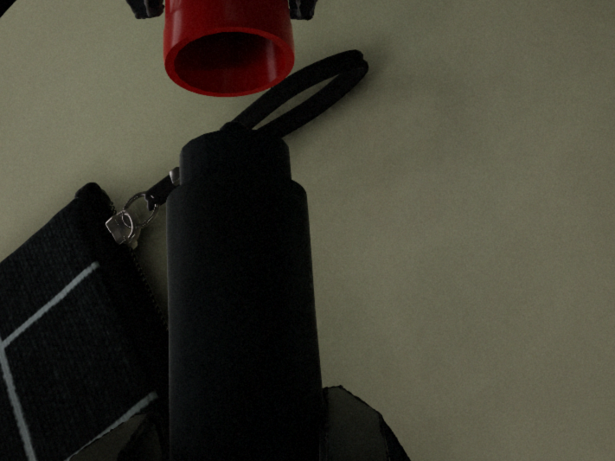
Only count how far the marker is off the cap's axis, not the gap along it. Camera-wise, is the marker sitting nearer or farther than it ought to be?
nearer

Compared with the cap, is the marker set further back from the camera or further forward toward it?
Further forward
